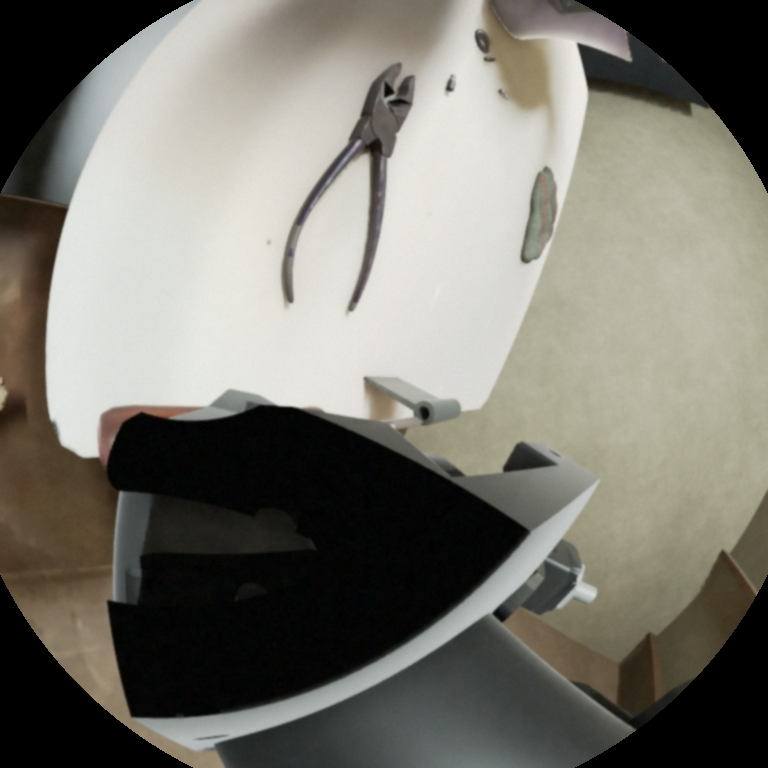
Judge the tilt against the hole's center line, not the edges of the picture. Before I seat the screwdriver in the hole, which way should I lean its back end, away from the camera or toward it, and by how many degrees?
Away from the camera, by 2 degrees.
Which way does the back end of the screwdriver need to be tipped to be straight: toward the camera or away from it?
The back end needs to be tipped away from the camera.
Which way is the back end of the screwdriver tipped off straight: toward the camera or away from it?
The back end is tipped toward the camera.
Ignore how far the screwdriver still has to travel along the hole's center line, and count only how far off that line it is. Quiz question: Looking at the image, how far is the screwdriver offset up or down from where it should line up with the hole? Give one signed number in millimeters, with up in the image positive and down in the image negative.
-5.6 mm
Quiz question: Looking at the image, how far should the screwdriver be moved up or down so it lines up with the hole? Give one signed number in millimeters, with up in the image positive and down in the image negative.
+5.6 mm
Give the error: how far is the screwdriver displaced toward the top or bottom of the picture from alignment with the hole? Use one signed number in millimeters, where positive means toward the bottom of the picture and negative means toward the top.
+5.6 mm
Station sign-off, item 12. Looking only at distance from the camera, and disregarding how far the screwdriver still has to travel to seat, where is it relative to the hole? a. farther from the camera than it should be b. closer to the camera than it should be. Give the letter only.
a
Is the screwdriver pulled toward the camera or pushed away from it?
pushed
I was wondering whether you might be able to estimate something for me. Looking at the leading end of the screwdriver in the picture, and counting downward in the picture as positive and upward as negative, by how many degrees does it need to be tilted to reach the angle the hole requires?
-3°
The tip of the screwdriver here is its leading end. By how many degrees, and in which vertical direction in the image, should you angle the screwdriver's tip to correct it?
3° up
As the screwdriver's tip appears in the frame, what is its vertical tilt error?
Tip tilted down
